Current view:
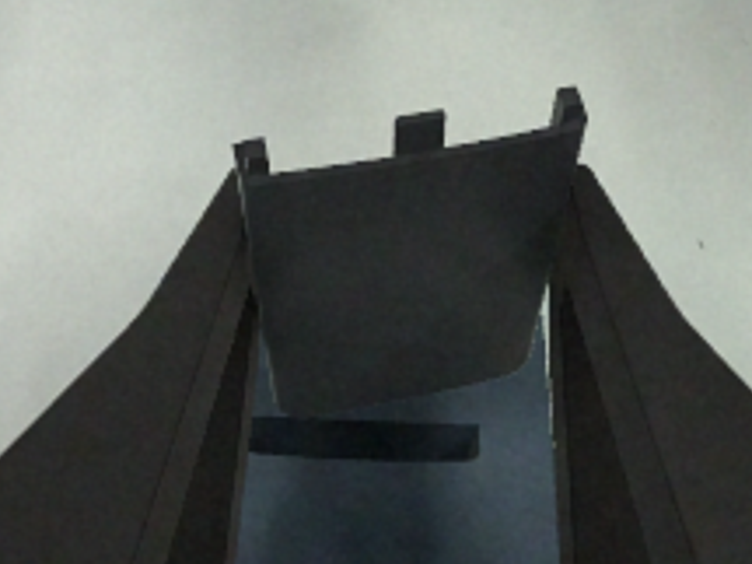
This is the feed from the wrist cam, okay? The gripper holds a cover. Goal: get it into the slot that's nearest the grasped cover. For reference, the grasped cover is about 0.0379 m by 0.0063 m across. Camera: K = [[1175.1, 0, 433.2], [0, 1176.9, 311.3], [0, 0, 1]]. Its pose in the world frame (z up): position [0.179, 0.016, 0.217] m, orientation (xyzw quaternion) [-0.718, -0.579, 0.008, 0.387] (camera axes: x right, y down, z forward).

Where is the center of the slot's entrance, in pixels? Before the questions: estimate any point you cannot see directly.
[358, 440]
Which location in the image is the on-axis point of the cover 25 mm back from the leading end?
[407, 297]
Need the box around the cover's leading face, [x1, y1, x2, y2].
[280, 346, 519, 422]
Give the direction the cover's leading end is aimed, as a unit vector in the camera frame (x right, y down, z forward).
[-0.05, 0.51, 0.86]
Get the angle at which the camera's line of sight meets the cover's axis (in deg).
27°
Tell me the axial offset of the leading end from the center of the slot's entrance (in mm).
15.4 mm
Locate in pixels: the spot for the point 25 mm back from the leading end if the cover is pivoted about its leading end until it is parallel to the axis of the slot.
[422, 294]
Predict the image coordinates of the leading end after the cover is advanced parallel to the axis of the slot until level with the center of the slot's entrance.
[392, 430]
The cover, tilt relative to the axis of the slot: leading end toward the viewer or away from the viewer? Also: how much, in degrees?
away, 2°
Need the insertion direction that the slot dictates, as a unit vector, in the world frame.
[0.00, 0.34, -0.94]
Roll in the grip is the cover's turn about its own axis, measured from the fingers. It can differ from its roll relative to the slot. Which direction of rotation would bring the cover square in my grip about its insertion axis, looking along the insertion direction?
Clockwise
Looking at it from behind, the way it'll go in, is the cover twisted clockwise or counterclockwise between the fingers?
counterclockwise
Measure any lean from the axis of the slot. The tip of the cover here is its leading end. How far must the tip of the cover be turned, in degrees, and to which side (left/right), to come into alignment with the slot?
4 degrees, left
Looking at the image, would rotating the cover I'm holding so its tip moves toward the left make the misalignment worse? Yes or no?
No
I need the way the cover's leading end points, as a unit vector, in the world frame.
[0.01, 0.42, -0.91]
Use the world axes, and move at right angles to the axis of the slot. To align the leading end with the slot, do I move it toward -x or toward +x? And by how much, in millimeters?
+x, 0.2 mm
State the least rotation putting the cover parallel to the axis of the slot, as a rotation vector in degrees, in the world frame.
[-5, 0, 0]
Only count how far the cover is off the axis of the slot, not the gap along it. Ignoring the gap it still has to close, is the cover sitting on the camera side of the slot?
No
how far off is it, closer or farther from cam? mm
farther, 2.8 mm
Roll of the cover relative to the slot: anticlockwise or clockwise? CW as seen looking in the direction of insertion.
anticlockwise
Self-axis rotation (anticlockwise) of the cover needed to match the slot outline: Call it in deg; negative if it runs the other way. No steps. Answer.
-13
